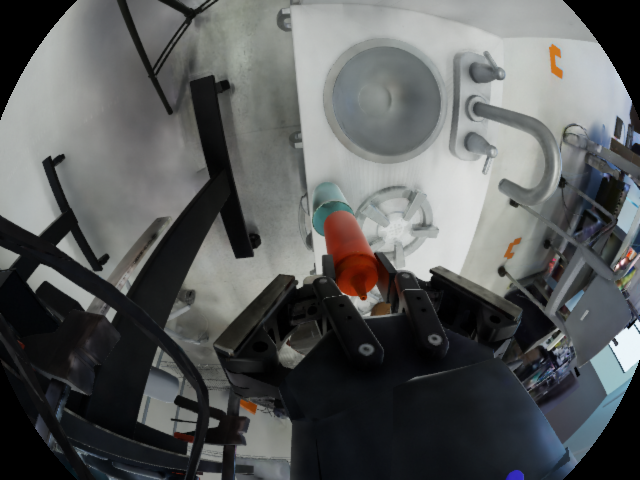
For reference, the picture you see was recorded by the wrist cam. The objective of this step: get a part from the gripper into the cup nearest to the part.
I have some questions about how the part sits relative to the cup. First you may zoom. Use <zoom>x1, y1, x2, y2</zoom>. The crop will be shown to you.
<zoom>230, 120, 460, 350</zoom>
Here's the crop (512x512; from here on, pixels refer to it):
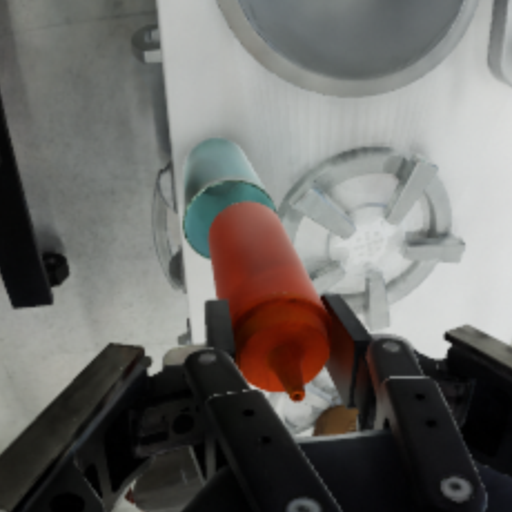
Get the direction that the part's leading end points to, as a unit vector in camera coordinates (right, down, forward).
[-0.05, -0.45, 0.89]
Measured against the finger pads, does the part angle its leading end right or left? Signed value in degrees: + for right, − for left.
-1
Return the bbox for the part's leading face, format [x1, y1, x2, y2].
[208, 200, 282, 270]
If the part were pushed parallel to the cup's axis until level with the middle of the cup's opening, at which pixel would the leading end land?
(238, 210)
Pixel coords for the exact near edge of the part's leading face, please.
(236, 202)
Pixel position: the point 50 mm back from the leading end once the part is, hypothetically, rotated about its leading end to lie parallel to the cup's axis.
(266, 308)
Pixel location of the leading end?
(245, 236)
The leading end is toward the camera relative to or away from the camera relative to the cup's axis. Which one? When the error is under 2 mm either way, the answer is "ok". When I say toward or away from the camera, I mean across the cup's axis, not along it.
Toward
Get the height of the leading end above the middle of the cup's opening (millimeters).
23.9 mm
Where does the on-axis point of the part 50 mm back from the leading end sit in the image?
(263, 291)
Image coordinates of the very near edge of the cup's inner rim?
(219, 184)
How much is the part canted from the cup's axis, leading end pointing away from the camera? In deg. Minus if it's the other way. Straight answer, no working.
9
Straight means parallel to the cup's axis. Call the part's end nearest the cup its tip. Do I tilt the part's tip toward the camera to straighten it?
Yes.
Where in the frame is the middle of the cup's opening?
(230, 223)
